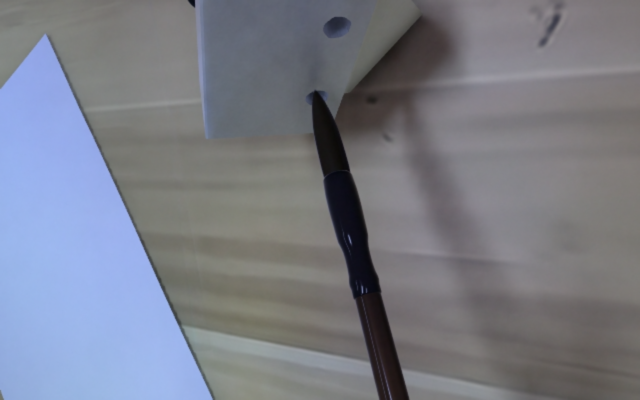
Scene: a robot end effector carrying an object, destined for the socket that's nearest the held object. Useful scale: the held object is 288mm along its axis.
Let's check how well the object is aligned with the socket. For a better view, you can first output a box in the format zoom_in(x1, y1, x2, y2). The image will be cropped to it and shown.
zoom_in(240, 40, 360, 160)
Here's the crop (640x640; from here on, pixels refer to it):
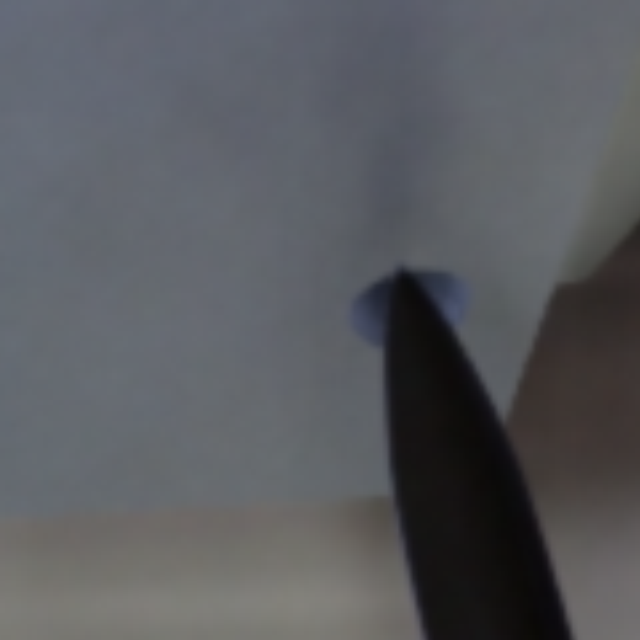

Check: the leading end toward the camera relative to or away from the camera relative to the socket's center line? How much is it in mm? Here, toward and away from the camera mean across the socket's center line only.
toward, 6.6 mm

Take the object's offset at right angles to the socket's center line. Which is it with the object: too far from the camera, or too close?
Too close to the camera, 6.6 mm.

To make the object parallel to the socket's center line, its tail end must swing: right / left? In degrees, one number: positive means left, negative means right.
0.8
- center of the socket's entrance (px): (409,309)
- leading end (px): (399,266)
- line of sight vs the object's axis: 52.2°
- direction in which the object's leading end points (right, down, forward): [-0.21, -0.88, 0.42]
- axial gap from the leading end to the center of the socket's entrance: 1.4 mm
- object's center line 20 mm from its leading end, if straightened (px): (460,523)
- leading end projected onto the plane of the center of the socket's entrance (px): (395,249)
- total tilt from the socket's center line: 1.0°
